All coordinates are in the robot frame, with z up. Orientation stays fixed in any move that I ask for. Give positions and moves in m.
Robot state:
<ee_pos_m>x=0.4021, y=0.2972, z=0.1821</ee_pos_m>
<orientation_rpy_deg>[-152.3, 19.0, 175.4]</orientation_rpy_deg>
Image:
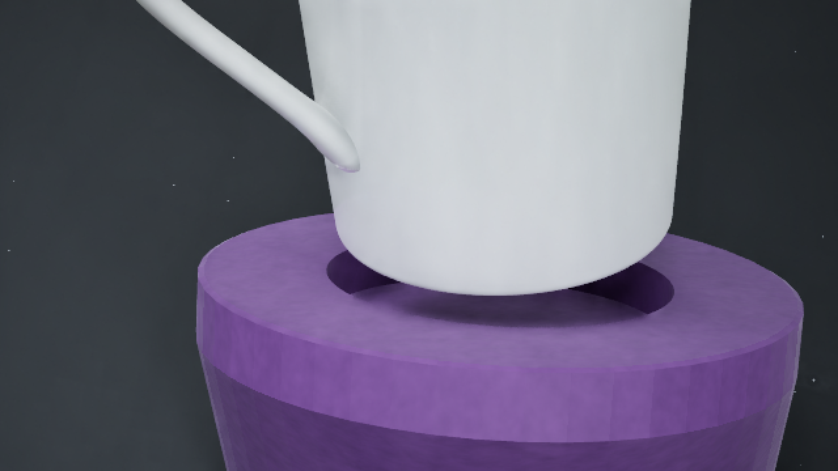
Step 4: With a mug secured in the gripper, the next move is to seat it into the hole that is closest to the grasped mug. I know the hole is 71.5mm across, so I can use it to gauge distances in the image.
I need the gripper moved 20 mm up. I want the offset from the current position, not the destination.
x=0.0000, y=0.0000, z=0.0200
